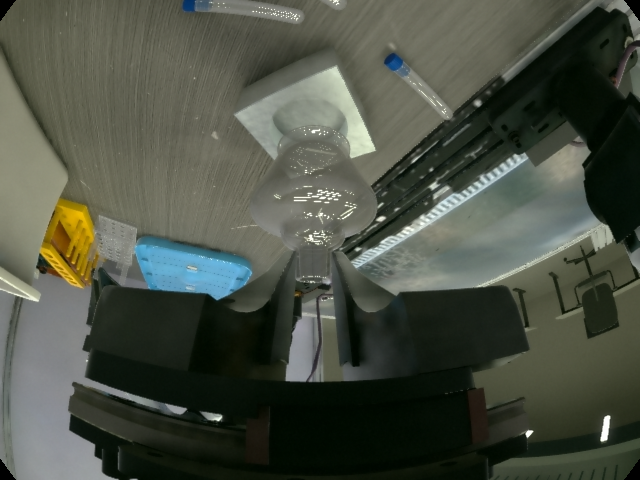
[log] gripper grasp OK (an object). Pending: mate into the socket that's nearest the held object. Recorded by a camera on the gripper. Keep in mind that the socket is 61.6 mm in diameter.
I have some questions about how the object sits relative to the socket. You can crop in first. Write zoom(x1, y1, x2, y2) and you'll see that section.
zoom(150, 10, 500, 360)
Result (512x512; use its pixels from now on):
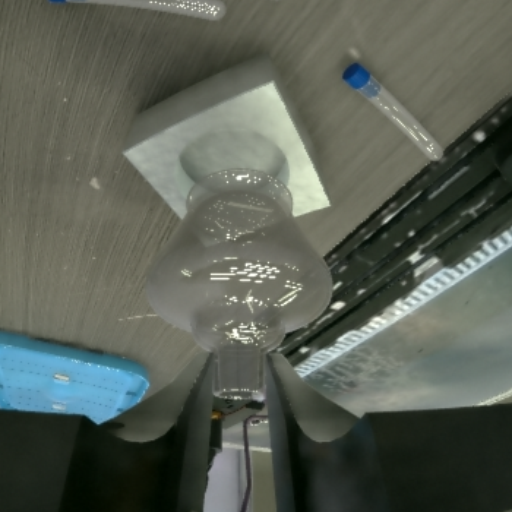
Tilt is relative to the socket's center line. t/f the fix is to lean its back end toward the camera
true
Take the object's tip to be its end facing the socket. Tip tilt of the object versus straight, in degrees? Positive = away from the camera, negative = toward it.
-10°
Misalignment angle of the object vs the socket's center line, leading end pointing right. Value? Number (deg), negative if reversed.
1
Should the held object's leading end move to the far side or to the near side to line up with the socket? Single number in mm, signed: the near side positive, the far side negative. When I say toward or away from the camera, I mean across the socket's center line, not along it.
-6.8
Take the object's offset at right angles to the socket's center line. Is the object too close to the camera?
Yes.
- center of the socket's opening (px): (231, 176)
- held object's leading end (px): (239, 202)
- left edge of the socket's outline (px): (174, 177)
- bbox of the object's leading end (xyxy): [187, 166, 292, 231]
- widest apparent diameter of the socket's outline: 115 px
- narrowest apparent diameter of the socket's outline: 89 px
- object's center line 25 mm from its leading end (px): (239, 246)
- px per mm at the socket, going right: 1.9
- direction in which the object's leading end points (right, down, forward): [0.00, -0.95, 0.32]
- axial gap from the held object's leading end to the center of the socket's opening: 29.2 mm
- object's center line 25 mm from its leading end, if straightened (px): (239, 240)
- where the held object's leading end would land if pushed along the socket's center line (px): (239, 166)
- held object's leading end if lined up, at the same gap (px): (231, 212)
